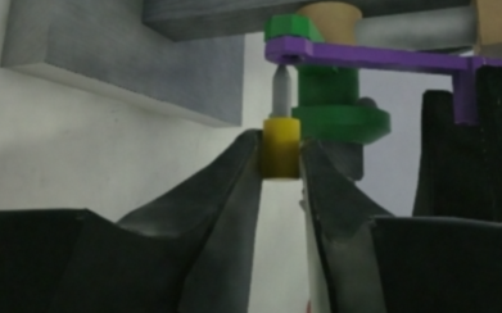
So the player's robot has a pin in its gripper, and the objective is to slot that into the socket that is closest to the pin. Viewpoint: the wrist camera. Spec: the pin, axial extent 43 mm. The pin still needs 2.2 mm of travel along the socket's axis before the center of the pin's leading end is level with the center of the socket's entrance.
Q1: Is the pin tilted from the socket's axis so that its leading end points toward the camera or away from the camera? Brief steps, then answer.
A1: If it were straight, the pin would be seen about 74° from end-on
It's seen about 69° from end-on
Its rear end leans 74 - 69 = 5° toward the camera, so its leading end points away from the camera
=> away
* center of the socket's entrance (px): (289, 58)
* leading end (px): (282, 64)
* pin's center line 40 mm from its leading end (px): (281, 171)
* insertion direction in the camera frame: [0.01, -0.98, 0.21]
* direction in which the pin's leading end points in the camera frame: [0.00, -0.96, 0.29]
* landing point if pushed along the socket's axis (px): (282, 59)
